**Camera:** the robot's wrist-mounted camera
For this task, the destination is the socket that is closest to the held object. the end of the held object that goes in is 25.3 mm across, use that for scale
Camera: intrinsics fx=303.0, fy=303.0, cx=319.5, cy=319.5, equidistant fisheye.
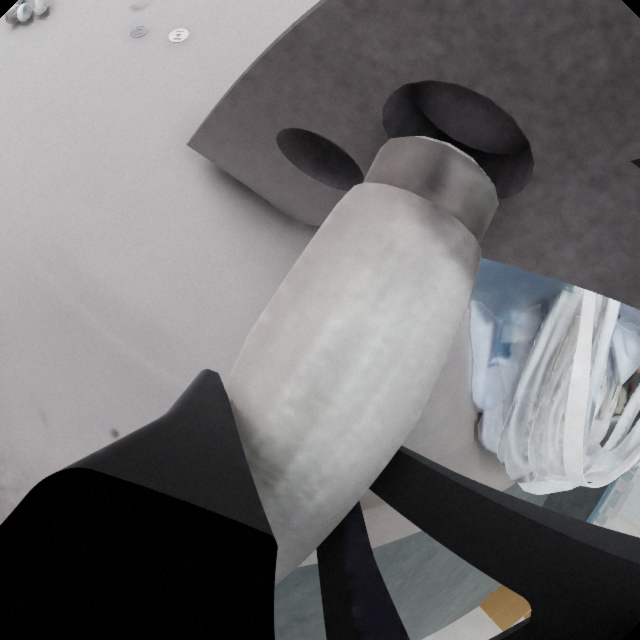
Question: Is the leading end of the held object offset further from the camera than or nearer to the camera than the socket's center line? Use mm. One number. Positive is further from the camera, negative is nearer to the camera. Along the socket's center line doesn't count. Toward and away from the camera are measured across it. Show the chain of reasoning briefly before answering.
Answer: Leading end at (441, 171), socket at (454, 146)
Gap along the axis ≈ 5.3 mm
Pushed straight in, it lands at (451, 152)
Its miss has a component of 5.8 px further from the camera
Scale that way ≈ 3.23 px/mm
Offset = 5.8 / 3.23 = 1.8 mm
Answer: +1.8
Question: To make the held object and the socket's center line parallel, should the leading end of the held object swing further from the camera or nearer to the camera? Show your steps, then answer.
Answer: If it were straight, the held object would be seen about 56° from end-on
It's seen about 60° from end-on
Its rear end leans 60 - 56 = 4° further from the camera, so its leading end points nearer to the camera
Answer: Further
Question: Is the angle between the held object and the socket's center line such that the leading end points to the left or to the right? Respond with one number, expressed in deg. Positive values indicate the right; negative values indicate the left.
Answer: -1
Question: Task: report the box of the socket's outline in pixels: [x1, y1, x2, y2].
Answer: [382, 80, 533, 199]
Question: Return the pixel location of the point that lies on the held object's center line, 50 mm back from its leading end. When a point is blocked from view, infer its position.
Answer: (307, 421)
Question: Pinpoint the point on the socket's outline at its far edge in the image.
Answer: (436, 183)
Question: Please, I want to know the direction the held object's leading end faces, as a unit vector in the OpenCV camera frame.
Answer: [0.47, -0.88, -0.09]
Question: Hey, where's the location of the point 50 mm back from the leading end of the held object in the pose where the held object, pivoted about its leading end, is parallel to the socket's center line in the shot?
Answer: (297, 425)
